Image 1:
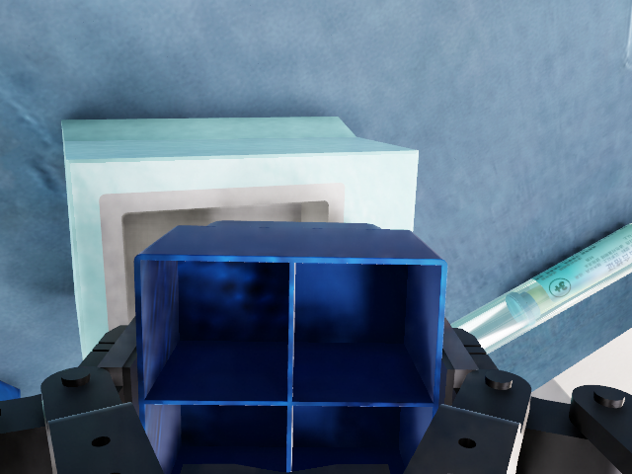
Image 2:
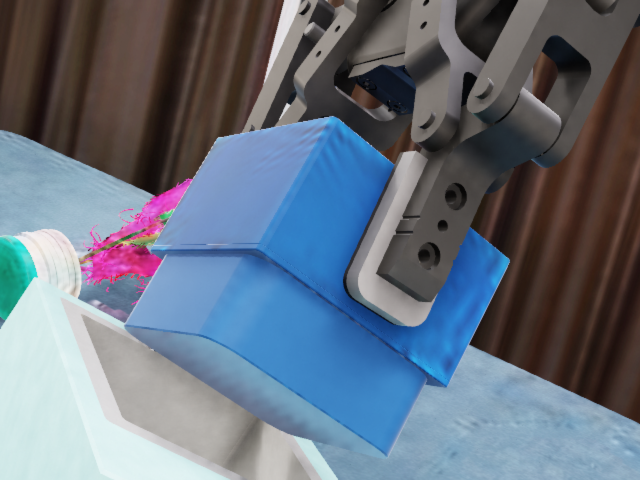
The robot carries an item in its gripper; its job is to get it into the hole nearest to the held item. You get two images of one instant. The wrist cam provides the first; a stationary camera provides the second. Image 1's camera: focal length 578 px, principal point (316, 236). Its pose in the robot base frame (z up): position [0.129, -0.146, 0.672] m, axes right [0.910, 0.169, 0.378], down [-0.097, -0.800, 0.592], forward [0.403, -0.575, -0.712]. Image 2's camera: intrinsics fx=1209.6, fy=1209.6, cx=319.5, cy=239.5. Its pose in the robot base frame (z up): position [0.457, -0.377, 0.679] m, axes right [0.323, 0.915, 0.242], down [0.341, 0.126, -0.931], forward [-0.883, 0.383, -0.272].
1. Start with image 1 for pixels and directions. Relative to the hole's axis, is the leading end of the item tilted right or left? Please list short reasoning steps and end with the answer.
Leading end at (293, 316)
50 mm back along its center line: (290, 384)
If it were straight, that would be at (369, 395)
The difference has a component of 74.0 px left
At about 4.03 px/mm, that's 74.0 / 4.03 = 18.4 mm
Its rear end leans asin(18.4 / 50) = 22° that way, so its leading end points right
Answer: Right
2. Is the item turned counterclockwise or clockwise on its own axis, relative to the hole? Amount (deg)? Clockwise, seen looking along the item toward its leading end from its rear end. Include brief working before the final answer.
Across its leading end, its midline runs from (196, 315) to (388, 317)
Matched to the hole, that would run from (196, 316) to (389, 316)
So it's rolled about 1° clockwise
Answer: Clockwise, 1 deg
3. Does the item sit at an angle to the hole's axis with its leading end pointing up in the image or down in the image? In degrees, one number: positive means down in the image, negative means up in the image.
6
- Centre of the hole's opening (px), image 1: (233, 305)
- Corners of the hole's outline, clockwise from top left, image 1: (121, 212), (328, 200), (323, 378), (134, 414)
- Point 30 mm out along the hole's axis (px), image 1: (262, 343)
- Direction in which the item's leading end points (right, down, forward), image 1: [-0.03, -0.18, 0.98]
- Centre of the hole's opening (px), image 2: (203, 413)
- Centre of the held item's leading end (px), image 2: (250, 391)
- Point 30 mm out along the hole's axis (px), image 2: (266, 320)
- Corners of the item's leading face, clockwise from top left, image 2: (113, 324), (212, 337), (400, 463), (280, 432)
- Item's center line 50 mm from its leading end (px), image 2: (341, 226)
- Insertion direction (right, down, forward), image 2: [-0.56, 0.82, 0.09]
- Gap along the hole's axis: 15.2 mm
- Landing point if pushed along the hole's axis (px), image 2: (217, 439)
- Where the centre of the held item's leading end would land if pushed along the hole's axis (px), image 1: (277, 299)
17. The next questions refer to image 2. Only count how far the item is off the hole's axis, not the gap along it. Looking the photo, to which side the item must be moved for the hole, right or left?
Left
